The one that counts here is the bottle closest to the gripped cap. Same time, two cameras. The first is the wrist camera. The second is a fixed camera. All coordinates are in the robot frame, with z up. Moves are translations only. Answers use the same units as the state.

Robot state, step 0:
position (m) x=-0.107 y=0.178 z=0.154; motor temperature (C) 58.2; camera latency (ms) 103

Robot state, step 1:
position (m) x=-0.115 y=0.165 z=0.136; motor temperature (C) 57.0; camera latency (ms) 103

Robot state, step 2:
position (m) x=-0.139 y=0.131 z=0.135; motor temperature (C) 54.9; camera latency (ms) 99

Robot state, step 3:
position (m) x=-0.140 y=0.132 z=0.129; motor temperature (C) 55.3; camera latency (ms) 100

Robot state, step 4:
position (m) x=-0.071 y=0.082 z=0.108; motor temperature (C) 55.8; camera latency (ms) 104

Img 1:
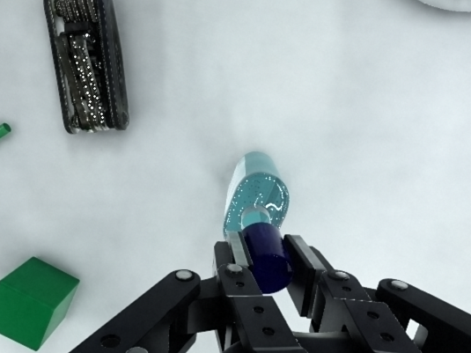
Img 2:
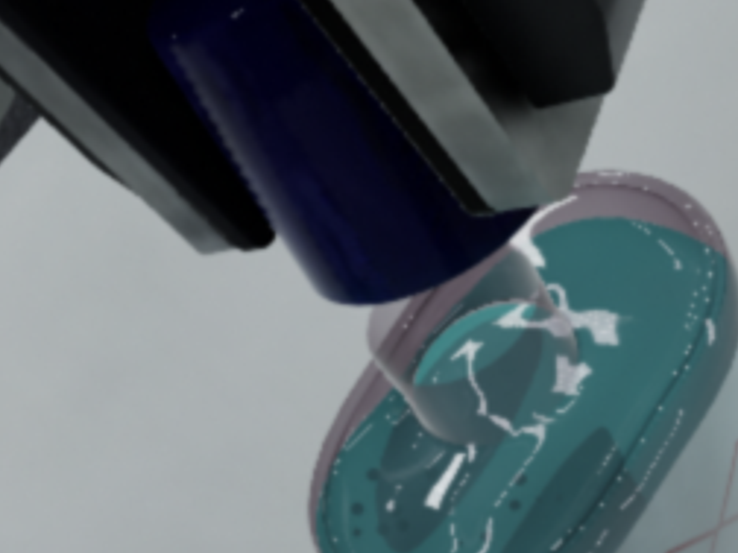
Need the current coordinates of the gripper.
x=-0.071 y=0.082 z=0.108
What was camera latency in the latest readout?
104 ms
